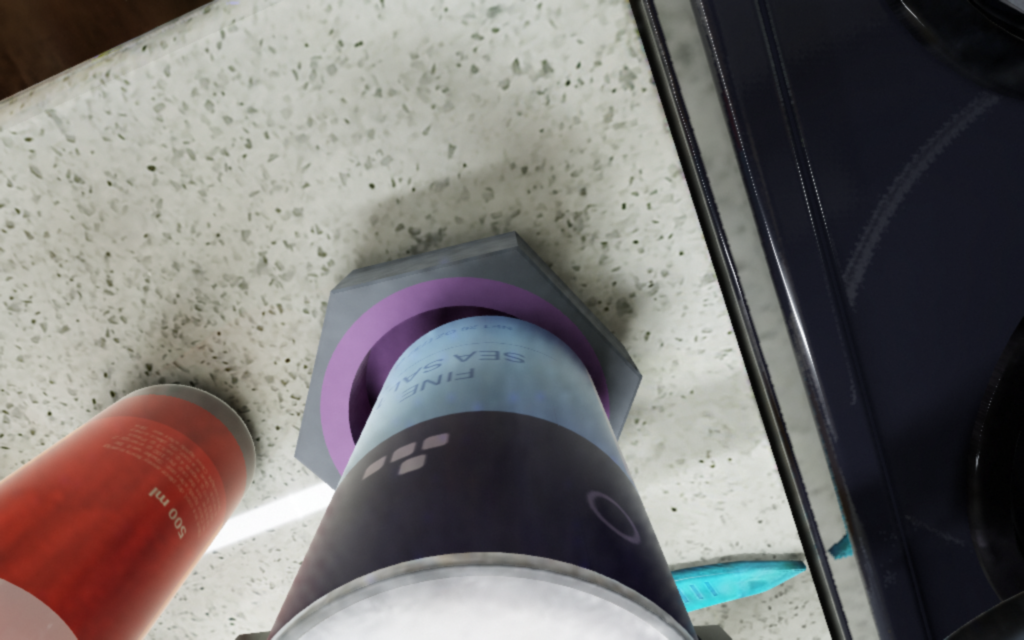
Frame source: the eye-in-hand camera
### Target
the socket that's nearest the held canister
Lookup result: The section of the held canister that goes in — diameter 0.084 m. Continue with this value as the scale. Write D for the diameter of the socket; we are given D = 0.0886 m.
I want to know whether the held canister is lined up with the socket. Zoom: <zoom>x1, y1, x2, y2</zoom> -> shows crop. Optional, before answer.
<zoom>340, 170, 810, 640</zoom>
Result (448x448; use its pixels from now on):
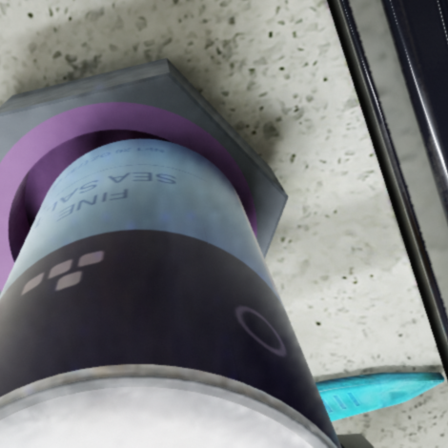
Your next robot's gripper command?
Move the held canister 9.1 mm to the left. Then slide it straight in.
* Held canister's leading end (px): [142, 240]
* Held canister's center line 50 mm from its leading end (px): [142, 309]
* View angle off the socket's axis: 25.8°
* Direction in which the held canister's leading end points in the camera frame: [-0.03, -0.28, 0.96]
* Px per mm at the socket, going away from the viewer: 2.3
